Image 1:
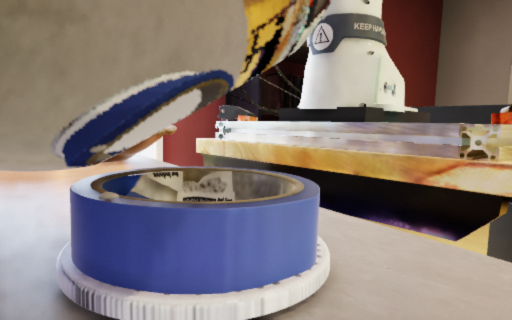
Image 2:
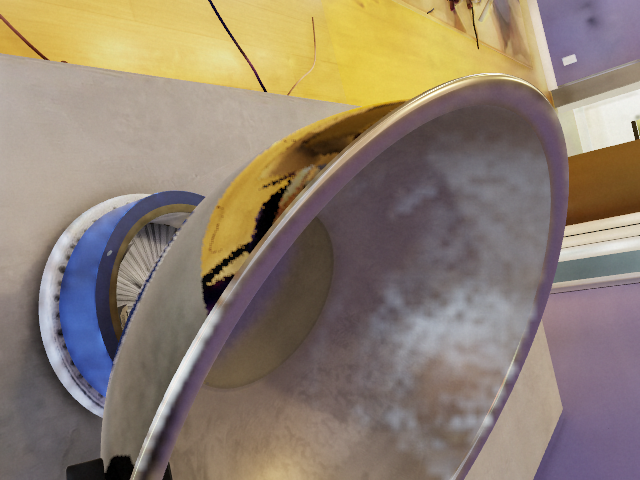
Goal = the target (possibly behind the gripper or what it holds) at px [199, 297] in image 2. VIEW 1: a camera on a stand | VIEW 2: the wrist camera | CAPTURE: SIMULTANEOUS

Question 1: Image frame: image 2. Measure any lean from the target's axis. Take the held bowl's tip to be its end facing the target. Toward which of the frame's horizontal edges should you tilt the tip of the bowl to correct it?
Toward the bottom edge
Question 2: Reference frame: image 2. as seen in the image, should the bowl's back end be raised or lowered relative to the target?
it should be raised.
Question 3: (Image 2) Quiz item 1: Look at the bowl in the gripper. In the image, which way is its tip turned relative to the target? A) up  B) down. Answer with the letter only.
A
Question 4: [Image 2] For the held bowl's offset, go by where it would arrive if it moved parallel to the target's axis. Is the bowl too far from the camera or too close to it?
Too far from the camera, by 7 mm.
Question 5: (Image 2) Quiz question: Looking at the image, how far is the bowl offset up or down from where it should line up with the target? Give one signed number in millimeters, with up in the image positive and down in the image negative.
-5 mm
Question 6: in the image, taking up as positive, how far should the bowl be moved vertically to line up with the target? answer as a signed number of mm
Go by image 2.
+5 mm
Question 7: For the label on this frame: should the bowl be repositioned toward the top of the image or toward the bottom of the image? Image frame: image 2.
Top
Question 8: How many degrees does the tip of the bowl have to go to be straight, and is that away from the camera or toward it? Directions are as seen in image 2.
7°, toward the camera
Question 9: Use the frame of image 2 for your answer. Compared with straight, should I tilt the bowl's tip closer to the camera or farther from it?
Closer to the camera.
